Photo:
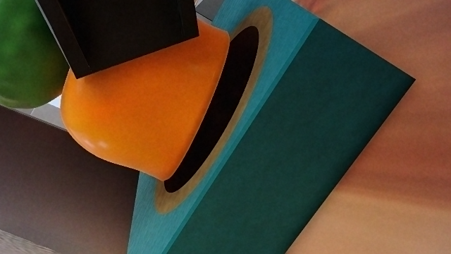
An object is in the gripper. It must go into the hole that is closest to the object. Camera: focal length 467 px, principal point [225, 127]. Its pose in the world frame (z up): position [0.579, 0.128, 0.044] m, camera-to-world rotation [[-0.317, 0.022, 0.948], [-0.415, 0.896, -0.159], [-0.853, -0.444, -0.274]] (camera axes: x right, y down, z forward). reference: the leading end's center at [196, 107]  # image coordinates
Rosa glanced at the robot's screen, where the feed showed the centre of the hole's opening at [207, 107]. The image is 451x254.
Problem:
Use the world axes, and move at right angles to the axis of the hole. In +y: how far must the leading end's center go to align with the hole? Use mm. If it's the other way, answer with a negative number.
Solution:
-0.7
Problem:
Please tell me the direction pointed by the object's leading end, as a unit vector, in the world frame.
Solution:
[-0.09, -0.06, -0.99]
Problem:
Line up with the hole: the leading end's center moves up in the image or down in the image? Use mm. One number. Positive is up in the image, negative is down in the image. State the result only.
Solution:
1.1
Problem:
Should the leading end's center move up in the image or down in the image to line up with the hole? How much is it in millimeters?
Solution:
1.1 mm up
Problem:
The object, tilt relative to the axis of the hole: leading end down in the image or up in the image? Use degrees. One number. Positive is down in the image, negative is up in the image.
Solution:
-4
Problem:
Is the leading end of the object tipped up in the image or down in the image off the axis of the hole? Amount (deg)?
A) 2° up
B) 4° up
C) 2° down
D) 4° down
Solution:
B
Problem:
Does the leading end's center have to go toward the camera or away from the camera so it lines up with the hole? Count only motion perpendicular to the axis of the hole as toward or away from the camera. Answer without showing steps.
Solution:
toward
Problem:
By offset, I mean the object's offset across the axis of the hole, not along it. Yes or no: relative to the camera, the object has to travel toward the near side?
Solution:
Yes
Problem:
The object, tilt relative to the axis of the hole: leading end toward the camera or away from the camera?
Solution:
toward
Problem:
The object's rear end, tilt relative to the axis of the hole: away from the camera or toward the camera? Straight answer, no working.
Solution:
away
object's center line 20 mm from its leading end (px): [113, 71]
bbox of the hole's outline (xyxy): [164, 25, 258, 192]
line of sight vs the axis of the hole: 77°
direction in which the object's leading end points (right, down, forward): [0.90, 0.39, 0.20]
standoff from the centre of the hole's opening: 2.0 mm
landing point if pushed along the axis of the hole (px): [203, 111]
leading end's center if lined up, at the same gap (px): [200, 103]
